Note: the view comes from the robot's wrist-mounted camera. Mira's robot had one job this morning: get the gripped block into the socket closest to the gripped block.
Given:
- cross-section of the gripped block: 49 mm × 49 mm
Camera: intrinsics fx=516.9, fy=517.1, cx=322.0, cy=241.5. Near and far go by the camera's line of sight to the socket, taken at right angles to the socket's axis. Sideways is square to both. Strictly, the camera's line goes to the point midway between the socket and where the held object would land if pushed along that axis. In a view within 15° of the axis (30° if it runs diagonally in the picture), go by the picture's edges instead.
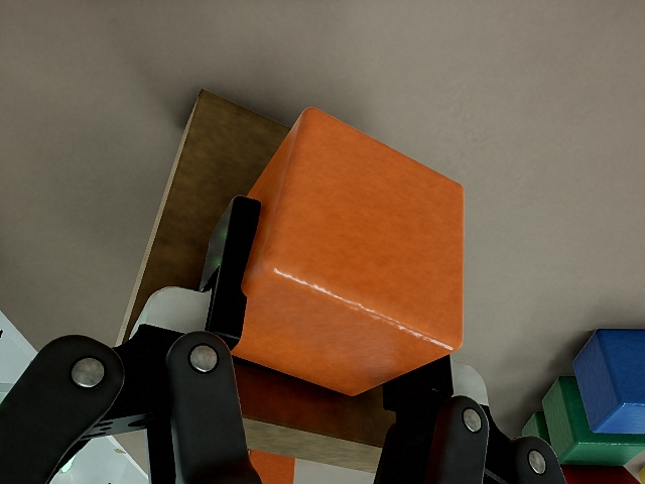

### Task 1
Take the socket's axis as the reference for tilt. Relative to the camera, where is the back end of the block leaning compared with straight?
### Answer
Toward the camera

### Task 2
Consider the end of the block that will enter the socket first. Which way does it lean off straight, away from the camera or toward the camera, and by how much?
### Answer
Away from the camera, 5°

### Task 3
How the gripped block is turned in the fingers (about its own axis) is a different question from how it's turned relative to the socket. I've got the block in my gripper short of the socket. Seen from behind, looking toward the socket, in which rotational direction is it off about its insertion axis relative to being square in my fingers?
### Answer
Clockwise

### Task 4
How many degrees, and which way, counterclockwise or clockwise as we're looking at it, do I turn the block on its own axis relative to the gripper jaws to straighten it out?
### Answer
6 degrees counterclockwise

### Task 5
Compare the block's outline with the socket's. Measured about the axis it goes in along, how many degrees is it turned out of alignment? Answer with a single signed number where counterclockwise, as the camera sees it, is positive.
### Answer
-5 degrees

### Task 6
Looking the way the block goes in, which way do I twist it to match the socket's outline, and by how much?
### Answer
Counterclockwise, 5°

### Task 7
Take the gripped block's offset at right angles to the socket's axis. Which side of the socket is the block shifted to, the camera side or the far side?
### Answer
The camera side, 3 mm.

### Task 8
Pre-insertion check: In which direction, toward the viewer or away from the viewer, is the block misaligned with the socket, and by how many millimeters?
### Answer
Toward the viewer, 3 mm

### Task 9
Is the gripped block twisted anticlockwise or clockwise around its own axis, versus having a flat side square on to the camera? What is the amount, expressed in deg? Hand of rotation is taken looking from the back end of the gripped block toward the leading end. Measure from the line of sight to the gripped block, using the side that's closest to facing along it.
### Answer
31° anticlockwise

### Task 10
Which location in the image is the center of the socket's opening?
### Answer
(295, 299)

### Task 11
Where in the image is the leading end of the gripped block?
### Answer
(294, 296)

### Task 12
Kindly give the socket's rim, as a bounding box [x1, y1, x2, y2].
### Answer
[200, 210, 365, 396]

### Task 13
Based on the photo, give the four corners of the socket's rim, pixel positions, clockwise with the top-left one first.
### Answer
(230, 210), (364, 259), (365, 396), (200, 354)

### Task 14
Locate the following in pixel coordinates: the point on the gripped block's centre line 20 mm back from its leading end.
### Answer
(325, 269)

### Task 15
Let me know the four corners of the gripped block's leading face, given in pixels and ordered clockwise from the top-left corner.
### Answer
(241, 203), (371, 260), (353, 399), (194, 344)

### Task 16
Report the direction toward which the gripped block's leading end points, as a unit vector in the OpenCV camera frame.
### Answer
[-0.46, 0.45, 0.77]

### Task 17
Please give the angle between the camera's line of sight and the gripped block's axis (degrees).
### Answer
34

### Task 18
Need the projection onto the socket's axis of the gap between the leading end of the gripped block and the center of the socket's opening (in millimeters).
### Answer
4

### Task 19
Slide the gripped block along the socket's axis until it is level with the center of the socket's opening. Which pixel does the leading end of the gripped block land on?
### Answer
(289, 303)
